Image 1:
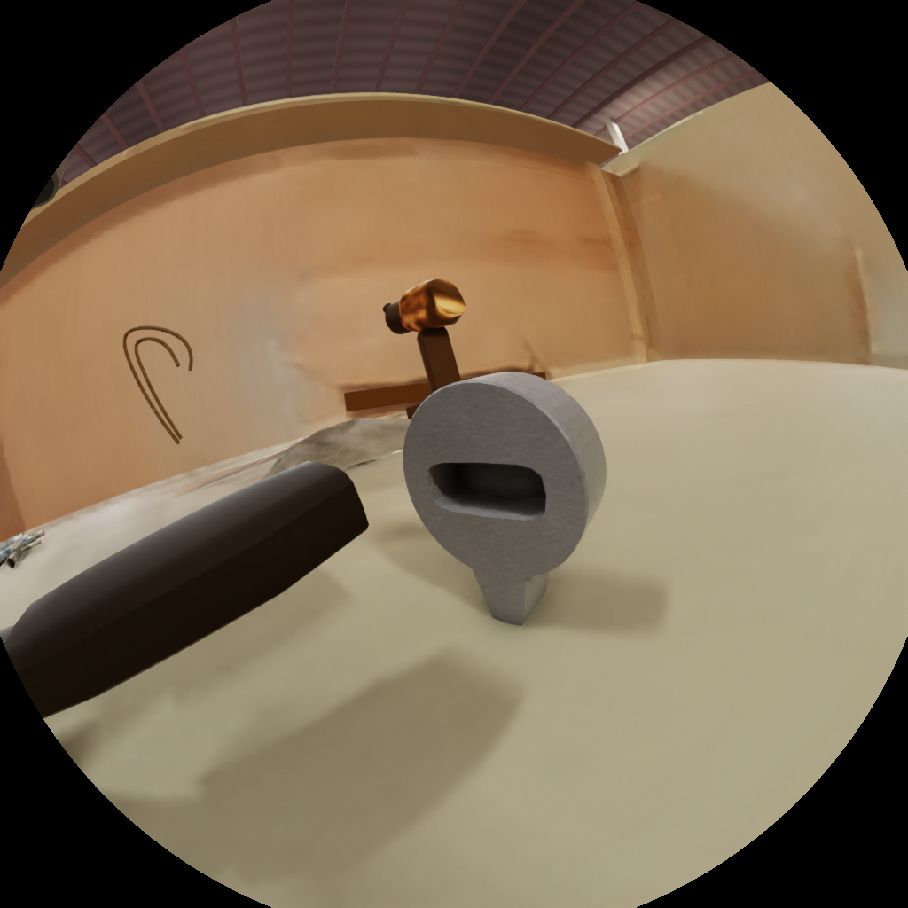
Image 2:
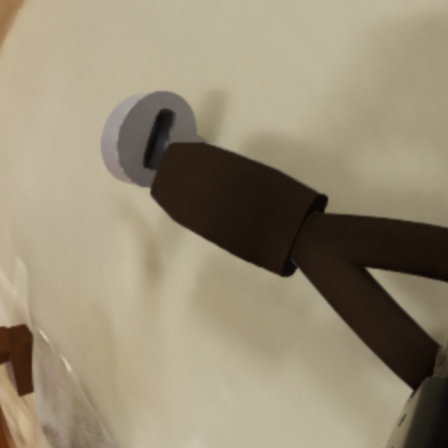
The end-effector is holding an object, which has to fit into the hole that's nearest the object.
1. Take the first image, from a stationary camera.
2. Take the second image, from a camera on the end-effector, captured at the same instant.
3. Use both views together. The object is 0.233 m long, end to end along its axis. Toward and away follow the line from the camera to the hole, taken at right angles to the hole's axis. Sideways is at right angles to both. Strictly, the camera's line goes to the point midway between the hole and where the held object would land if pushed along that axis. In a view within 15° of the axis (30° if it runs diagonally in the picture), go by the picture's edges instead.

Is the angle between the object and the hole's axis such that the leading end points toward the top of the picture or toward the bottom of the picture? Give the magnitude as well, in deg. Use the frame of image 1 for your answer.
up, 1 deg
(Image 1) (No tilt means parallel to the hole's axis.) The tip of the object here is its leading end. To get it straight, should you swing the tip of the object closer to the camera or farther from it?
farther
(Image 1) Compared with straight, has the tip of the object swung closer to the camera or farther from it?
closer
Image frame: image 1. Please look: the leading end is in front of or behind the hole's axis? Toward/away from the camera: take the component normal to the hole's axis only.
behind
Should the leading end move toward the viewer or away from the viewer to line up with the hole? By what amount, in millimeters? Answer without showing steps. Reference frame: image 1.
toward, 11.0 mm
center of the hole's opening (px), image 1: [480, 490]
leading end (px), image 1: [333, 491]
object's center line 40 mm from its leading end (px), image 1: [167, 580]
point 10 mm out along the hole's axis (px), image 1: [457, 507]
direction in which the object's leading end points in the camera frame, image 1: [0.66, -0.38, 0.65]
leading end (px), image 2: [167, 171]
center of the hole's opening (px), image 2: [159, 139]
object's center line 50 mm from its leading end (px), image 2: [243, 202]
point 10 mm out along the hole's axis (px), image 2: [170, 140]
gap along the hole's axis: 29.5 mm
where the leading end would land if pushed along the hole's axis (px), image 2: [135, 166]
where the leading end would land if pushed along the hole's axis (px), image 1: [422, 450]
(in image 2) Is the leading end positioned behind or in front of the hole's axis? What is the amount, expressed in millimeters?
in front, 12.0 mm
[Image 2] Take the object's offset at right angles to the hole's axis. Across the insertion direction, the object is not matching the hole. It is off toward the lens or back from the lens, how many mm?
Toward the lens, 12.0 mm.
